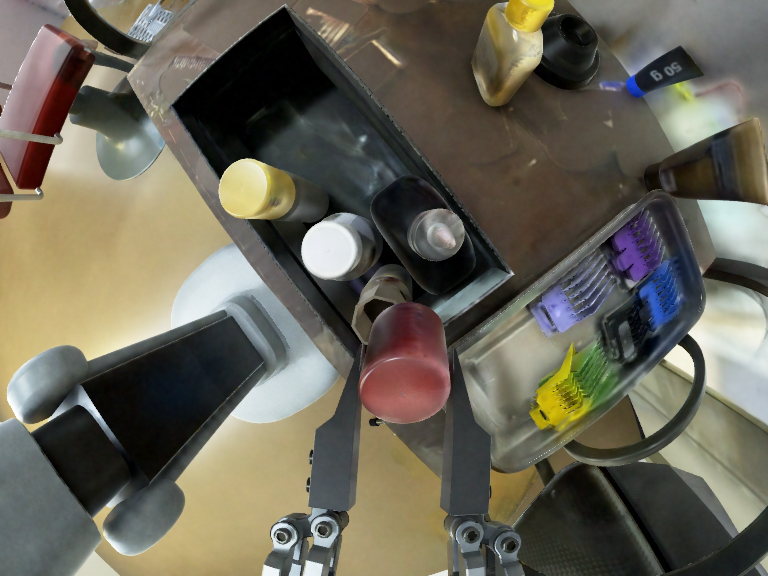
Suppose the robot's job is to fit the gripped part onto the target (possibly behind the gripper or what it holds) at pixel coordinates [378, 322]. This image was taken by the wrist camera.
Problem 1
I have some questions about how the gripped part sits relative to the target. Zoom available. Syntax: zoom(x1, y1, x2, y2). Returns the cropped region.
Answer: zoom(350, 240, 540, 430)
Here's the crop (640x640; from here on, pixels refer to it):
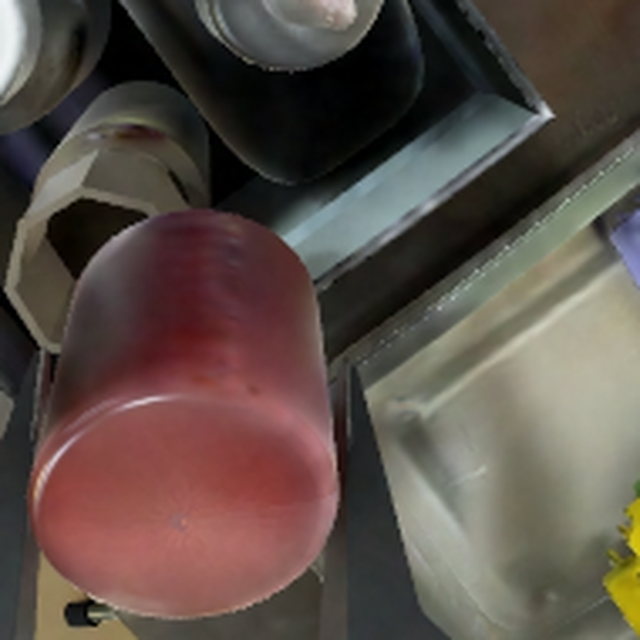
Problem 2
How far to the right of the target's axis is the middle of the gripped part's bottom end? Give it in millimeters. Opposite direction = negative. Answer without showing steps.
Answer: 13.6
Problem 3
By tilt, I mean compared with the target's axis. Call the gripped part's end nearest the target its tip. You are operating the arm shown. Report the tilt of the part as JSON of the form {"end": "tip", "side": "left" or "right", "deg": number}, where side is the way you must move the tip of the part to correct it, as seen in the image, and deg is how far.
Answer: {"end": "tip", "side": "right", "deg": 3}
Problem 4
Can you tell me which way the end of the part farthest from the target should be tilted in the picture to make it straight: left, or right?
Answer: Left
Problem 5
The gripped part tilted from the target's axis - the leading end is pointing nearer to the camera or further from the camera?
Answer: nearer
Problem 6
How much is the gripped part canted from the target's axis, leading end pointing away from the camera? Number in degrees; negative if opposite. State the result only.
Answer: -14
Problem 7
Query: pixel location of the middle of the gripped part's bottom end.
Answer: [193, 320]
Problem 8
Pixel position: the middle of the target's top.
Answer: [96, 277]
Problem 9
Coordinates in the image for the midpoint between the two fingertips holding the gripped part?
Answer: [191, 357]
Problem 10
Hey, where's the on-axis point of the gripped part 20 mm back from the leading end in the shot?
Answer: [193, 416]
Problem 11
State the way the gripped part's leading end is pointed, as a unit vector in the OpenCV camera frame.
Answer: [0.06, -0.41, 0.91]
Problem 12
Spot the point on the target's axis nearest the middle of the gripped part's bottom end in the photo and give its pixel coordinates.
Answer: [83, 316]
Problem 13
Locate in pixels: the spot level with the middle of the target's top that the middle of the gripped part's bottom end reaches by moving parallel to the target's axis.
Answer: [194, 281]
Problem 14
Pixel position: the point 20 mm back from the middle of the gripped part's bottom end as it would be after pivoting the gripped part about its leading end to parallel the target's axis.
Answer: [192, 377]
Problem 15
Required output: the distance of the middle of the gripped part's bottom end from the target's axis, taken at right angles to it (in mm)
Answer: 13.7
